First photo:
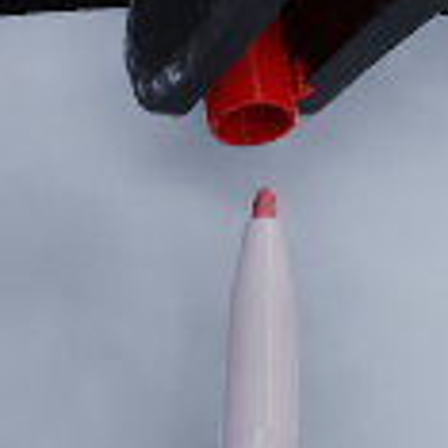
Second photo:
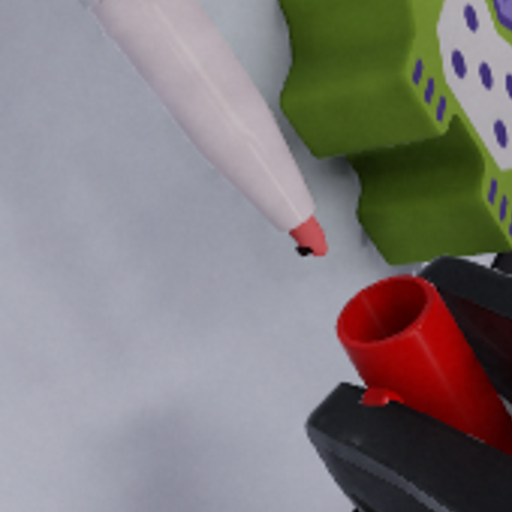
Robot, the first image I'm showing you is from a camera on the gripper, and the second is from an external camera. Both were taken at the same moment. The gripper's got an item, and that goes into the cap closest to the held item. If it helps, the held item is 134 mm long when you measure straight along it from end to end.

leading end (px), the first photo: (265, 188)
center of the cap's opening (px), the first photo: (253, 124)
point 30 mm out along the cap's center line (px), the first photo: (293, 347)
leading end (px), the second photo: (322, 255)
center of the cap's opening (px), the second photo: (384, 310)
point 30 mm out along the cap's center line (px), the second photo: (238, 65)
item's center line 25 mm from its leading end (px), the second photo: (171, 46)
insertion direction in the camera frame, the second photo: [0.53, 0.79, 0.32]
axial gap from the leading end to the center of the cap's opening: 7.8 mm
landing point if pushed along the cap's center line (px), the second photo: (358, 315)
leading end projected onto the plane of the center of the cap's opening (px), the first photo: (255, 136)
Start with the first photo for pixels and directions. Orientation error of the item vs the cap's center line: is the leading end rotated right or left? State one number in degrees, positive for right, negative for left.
10.6
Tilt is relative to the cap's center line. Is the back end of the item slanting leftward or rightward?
It slants leftward.
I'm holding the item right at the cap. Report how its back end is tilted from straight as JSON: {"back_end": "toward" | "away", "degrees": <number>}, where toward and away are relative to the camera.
{"back_end": "away", "degrees": 12.3}
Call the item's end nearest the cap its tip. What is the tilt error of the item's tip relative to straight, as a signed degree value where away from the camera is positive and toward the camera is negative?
-12.3°
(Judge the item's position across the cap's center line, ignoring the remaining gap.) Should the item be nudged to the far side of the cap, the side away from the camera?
No
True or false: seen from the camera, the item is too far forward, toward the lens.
False
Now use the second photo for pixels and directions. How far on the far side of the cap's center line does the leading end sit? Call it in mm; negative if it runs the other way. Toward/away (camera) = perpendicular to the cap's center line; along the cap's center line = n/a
1.4
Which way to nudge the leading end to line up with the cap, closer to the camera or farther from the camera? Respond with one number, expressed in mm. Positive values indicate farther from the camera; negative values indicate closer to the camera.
-1.4
